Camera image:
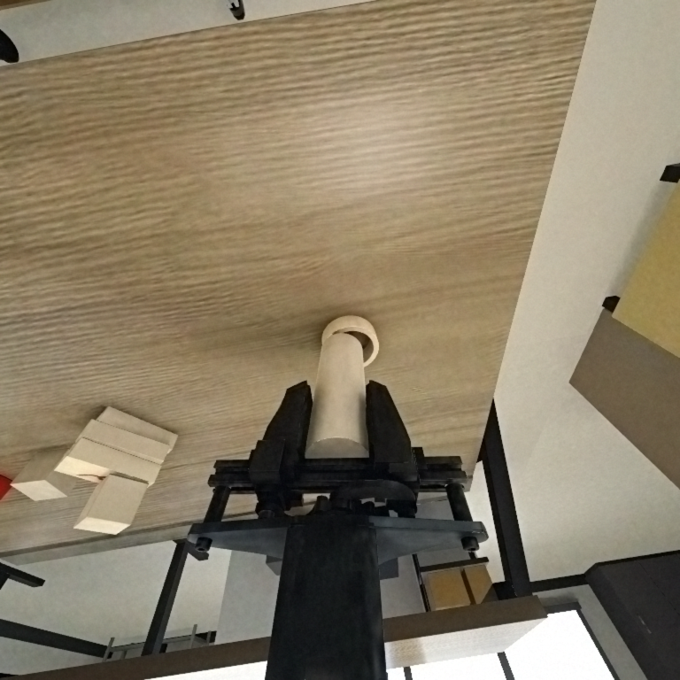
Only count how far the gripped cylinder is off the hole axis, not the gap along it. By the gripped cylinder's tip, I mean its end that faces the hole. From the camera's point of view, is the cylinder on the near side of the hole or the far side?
The near side.

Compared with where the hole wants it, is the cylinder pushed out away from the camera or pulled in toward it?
Pulled in

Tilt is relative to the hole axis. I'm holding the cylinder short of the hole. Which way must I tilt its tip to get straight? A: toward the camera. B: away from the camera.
A

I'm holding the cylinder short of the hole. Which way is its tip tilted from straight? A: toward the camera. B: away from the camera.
B

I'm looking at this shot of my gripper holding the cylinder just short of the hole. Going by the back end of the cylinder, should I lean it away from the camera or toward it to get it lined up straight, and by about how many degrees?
Away from the camera, 7°

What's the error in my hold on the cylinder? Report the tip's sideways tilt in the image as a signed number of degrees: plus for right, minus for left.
6°

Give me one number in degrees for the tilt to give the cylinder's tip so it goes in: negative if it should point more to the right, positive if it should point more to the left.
+6°

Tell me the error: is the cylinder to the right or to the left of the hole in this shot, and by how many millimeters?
To the left, 6 millimeters

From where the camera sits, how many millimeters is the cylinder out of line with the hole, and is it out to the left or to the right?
6 mm, to the left

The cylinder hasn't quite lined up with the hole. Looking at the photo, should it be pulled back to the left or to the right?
It should be pulled back to the right.
